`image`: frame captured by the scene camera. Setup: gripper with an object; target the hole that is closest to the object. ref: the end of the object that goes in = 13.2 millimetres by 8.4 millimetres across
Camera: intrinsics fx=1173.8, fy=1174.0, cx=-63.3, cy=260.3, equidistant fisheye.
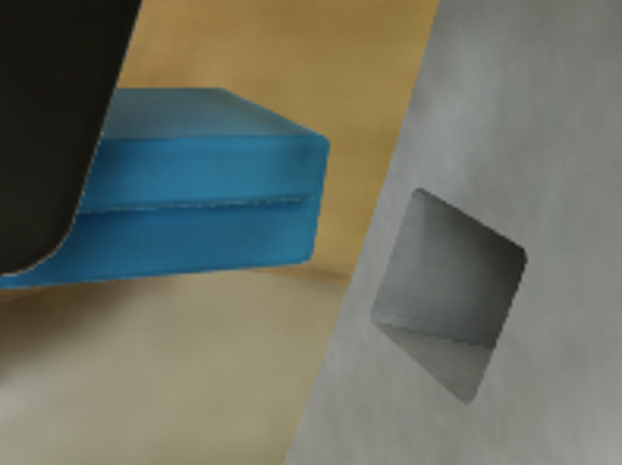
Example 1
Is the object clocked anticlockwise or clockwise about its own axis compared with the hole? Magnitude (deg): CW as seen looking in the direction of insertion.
clockwise, 1°
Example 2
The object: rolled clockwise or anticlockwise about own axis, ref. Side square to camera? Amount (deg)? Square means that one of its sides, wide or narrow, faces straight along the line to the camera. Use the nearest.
clockwise, 18°
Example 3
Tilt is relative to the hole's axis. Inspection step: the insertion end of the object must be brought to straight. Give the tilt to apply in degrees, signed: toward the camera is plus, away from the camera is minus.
8°
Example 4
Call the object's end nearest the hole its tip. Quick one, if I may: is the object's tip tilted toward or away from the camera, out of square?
Away
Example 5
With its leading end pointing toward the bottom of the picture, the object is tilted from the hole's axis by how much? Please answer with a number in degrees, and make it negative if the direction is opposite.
-13
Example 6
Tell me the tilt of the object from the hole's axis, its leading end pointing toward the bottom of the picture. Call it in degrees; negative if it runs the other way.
-13
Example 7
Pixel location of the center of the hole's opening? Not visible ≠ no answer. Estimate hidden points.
[442, 289]
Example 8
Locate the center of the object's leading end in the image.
[268, 170]
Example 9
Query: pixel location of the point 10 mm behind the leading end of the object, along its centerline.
[128, 175]
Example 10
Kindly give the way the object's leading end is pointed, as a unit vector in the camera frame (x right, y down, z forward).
[0.96, -0.06, 0.28]
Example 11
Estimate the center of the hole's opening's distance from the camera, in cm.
8.3 cm
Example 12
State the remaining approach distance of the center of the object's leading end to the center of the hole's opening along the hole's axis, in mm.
15.0 mm
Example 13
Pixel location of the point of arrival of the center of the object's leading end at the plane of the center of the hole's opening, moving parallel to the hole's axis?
[455, 218]
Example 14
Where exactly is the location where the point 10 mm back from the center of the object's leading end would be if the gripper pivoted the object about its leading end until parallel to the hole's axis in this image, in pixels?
[124, 135]
